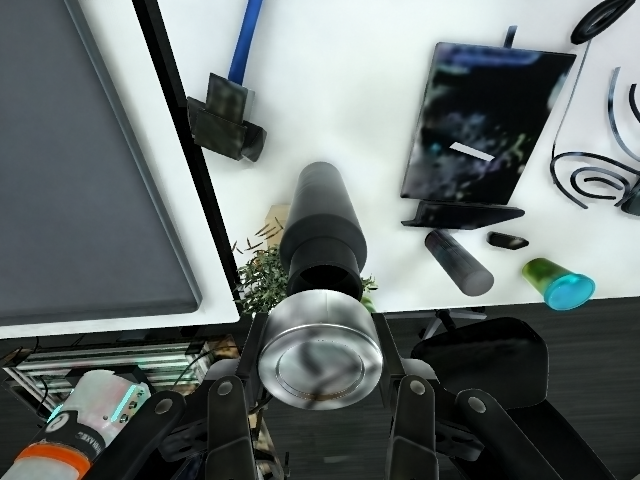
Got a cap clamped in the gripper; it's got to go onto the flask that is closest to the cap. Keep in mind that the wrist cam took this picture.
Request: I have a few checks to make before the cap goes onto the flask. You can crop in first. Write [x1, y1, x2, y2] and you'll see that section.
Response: [230, 240, 410, 420]
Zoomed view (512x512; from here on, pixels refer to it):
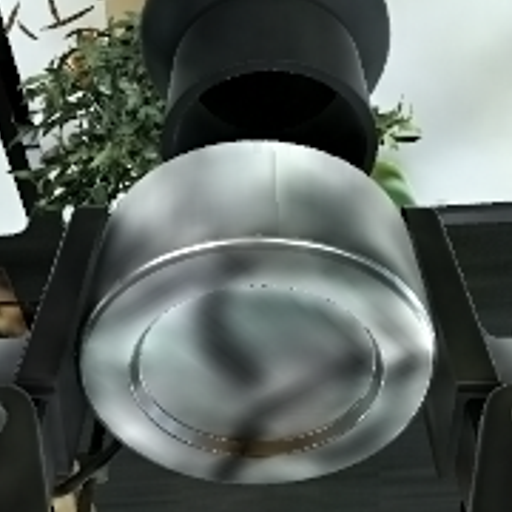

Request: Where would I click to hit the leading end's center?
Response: [255, 264]

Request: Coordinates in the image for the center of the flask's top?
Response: [269, 151]

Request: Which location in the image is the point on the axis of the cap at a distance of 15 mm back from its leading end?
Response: [256, 335]

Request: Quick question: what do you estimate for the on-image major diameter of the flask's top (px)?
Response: 219

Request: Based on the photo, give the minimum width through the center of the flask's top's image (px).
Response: 169

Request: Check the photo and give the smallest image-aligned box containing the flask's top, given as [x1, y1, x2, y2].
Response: [160, 60, 379, 229]

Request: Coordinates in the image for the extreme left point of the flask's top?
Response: [159, 153]

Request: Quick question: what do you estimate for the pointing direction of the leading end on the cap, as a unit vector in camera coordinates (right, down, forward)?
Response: [-0.01, -0.42, 0.91]

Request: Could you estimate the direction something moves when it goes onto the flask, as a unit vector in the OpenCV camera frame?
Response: [-0.01, -0.47, 0.88]

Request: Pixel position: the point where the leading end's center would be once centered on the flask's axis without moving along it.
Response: [273, 264]

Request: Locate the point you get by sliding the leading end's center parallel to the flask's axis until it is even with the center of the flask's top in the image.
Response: [254, 151]

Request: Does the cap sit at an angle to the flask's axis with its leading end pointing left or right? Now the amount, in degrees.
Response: 0°

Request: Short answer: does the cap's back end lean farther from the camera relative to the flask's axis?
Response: No

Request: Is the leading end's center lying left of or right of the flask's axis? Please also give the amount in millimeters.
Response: 3.3 mm left

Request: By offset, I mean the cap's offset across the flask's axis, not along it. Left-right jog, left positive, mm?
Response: -3.3 mm
